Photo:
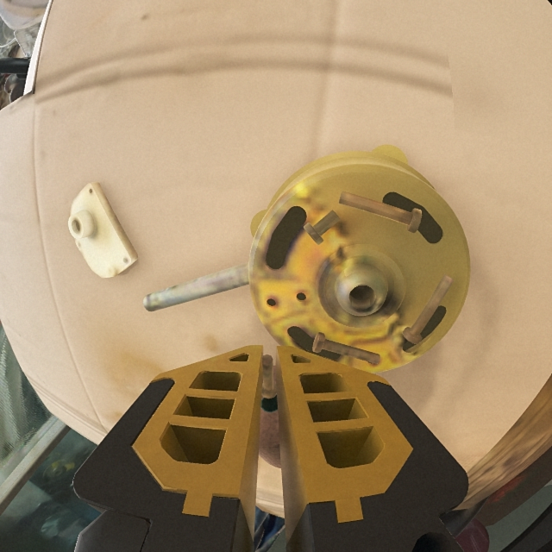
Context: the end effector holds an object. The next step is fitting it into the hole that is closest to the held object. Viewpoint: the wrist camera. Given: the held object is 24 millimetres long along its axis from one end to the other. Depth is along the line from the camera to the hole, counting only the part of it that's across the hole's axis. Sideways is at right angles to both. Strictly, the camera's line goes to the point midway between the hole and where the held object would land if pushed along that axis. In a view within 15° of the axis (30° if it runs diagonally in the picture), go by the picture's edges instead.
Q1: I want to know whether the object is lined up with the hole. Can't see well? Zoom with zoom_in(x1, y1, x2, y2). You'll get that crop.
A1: zoom_in(210, 330, 310, 430)
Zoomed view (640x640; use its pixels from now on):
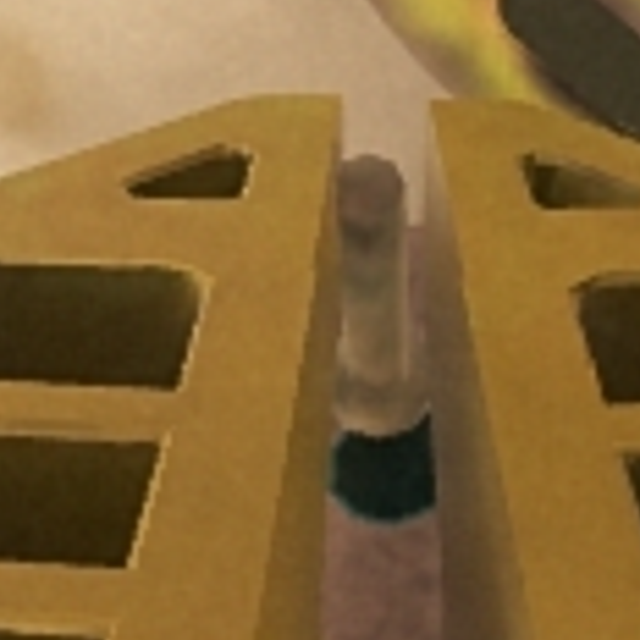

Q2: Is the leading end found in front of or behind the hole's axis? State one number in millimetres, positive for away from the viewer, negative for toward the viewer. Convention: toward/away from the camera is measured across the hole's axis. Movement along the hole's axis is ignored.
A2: 2

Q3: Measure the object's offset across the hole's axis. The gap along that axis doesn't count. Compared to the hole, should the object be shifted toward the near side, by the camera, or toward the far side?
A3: Toward the near side, 2 mm.

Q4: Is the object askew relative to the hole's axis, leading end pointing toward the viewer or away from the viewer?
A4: Away

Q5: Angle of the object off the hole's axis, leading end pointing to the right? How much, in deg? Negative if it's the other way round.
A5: -11

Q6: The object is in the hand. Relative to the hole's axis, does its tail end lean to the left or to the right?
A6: Right

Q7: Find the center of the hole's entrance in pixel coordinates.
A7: (395, 463)

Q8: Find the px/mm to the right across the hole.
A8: 16.2

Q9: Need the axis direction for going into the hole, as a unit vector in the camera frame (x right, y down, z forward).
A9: [0.26, 0.78, 0.58]

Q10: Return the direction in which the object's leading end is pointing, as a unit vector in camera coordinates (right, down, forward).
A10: [0.00, 0.75, 0.66]

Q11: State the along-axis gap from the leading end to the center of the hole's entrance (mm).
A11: 5

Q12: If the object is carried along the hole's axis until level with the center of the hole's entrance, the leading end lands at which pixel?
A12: (400, 425)

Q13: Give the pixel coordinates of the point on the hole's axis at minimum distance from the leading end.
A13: (373, 427)
